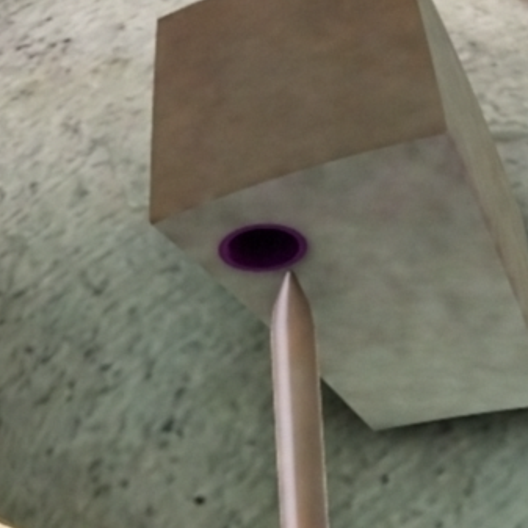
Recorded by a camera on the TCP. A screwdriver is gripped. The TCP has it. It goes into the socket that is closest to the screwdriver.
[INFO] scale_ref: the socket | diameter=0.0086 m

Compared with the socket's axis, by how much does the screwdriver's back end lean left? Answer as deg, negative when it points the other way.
1
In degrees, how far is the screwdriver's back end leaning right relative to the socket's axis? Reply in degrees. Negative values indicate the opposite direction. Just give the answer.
-1
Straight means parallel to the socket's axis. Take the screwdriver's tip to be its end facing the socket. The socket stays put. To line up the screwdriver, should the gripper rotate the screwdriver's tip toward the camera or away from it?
Rotate the tip 4° away from the camera.
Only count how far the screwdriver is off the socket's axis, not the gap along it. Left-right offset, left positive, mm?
-3.0 mm
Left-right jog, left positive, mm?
3.0 mm
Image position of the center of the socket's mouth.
(262, 248)
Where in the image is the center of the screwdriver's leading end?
(290, 273)
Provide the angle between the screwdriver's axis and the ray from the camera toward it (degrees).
58 degrees
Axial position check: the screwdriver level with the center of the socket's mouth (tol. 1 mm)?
no
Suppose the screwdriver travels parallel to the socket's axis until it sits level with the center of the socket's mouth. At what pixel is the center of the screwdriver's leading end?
(288, 248)
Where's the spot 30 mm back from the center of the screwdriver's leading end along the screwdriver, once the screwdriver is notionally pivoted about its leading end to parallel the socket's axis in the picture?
(306, 490)
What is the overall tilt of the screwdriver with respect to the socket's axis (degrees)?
4 degrees
